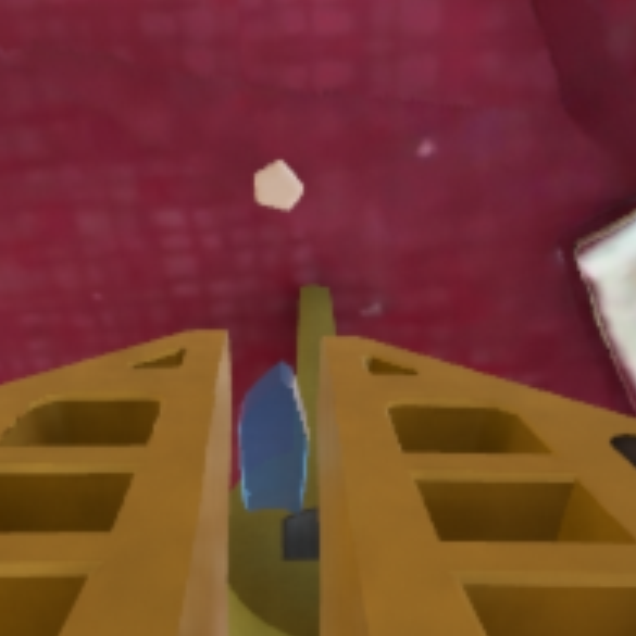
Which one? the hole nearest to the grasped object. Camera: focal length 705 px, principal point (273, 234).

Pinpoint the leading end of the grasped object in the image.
(273, 502)

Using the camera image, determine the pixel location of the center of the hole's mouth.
(332, 532)

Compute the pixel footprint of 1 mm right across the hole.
7.0

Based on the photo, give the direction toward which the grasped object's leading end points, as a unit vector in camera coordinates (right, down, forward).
[-0.01, 0.70, 0.71]

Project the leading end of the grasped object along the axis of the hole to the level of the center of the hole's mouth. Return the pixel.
(273, 529)

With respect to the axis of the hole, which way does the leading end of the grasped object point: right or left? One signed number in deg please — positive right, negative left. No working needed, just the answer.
-1

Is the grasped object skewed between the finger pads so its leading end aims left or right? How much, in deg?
0°

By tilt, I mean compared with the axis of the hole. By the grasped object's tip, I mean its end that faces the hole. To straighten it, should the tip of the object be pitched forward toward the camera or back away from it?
The tip should be pitched forward toward the camera.

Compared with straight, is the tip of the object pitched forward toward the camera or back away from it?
The tip is pitched back away from the camera.
